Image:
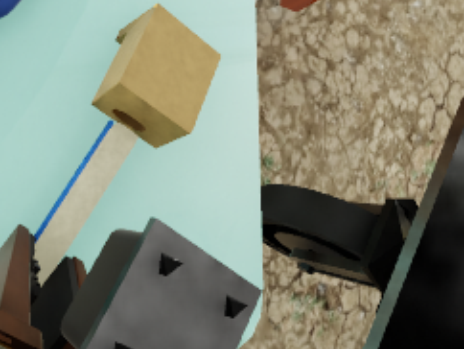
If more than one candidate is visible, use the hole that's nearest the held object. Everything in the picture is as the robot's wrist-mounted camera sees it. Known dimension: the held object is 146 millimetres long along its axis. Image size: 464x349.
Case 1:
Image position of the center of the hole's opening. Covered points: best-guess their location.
(129, 120)
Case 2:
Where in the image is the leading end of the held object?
(125, 127)
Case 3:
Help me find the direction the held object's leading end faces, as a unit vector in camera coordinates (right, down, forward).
[0.53, -0.84, 0.12]
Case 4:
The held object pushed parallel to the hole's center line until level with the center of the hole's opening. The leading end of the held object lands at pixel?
(126, 124)
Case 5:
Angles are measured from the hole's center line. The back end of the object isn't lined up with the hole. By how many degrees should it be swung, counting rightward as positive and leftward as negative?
+8°
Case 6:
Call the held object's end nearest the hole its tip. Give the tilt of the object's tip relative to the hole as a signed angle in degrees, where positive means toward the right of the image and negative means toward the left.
+8°
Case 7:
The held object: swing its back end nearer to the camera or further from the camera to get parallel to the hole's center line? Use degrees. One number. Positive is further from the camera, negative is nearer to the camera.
-16
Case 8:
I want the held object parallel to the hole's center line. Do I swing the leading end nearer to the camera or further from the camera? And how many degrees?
16° further
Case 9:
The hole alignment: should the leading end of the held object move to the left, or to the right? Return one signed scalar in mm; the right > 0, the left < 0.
0.2
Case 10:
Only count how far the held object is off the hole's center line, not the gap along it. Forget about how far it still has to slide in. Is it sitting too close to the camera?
No
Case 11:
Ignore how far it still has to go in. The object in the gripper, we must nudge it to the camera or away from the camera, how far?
To the camera, 3.4 mm.
